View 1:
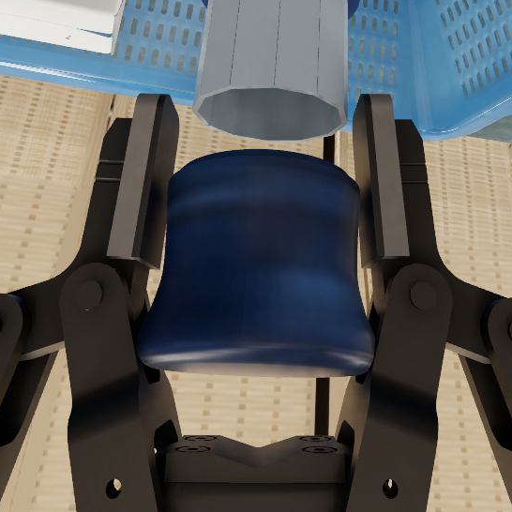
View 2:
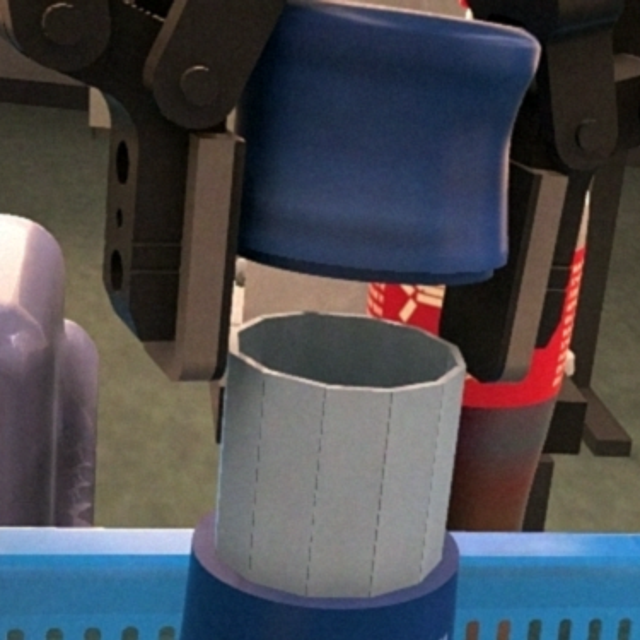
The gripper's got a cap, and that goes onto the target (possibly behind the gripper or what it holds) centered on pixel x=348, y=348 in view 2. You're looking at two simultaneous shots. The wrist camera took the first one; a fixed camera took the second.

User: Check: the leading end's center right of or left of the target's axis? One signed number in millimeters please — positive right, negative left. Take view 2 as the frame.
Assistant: 1.0
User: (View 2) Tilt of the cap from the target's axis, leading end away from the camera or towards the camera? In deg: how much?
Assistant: 6 degrees towards
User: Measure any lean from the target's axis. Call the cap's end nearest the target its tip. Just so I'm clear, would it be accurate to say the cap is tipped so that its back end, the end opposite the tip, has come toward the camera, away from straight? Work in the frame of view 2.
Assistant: No
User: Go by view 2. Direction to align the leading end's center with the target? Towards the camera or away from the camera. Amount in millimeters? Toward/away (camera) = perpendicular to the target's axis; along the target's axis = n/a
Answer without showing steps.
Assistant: 2.5 mm away
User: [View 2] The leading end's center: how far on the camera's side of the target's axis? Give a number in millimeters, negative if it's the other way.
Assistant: 2.5
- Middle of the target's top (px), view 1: (270, 117)
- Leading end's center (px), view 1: (264, 184)
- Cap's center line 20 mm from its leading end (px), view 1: (260, 272)
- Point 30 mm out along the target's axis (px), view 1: (260, 243)
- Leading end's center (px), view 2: (363, 259)
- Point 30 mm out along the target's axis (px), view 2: (366, 168)
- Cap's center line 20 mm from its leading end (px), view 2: (374, 132)
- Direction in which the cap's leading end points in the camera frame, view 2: [-0.13, 0.96, 0.24]
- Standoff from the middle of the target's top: 16.0 mm
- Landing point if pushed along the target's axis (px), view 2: (354, 353)
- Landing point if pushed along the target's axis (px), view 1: (269, 121)
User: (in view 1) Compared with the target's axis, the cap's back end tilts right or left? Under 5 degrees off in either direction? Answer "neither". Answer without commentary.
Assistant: neither
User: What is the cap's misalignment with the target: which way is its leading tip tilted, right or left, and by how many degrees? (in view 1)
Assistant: Left, 2 degrees
